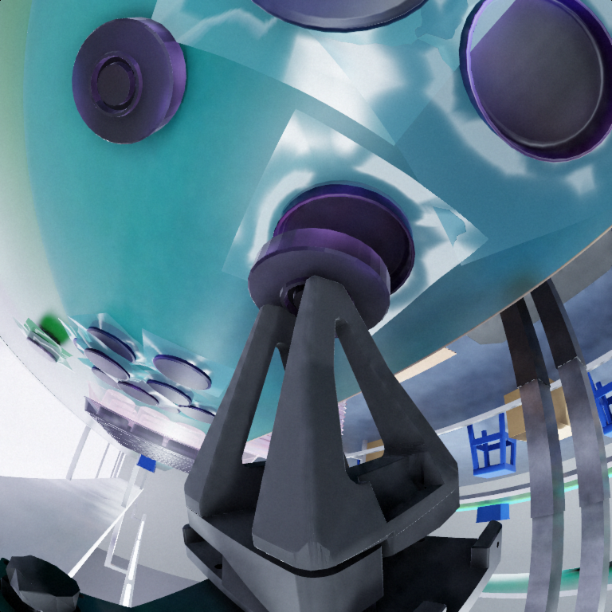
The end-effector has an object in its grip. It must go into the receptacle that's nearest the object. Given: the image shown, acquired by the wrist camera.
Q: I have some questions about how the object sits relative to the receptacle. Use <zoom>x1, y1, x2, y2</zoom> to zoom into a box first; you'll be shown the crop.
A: <zoom>130, 40, 470, 380</zoom>
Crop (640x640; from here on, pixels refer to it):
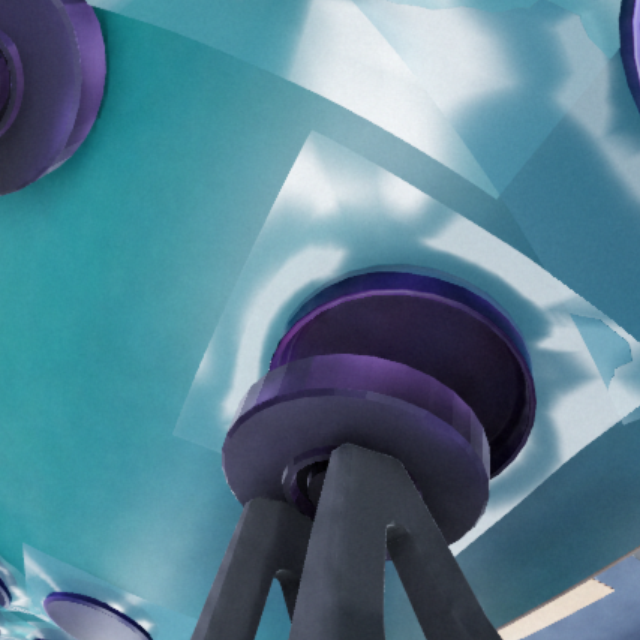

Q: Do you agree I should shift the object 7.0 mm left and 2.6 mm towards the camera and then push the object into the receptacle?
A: Not yet. That move goes the wrong way. Swing the object's tail end 5 degrees towards the camera, pivoting on its leading end. Shift the object 7.0 mm right and 2.6 mm towards the camera. Then push it straight in.
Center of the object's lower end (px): [360, 448]
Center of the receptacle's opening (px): [399, 410]
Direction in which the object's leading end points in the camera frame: [0.18, -0.80, 0.57]
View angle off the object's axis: 49 degrees
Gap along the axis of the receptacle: 11.7 mm
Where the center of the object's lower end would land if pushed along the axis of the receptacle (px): [367, 413]
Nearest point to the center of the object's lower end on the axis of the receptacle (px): [394, 446]
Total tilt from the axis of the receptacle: 5 degrees
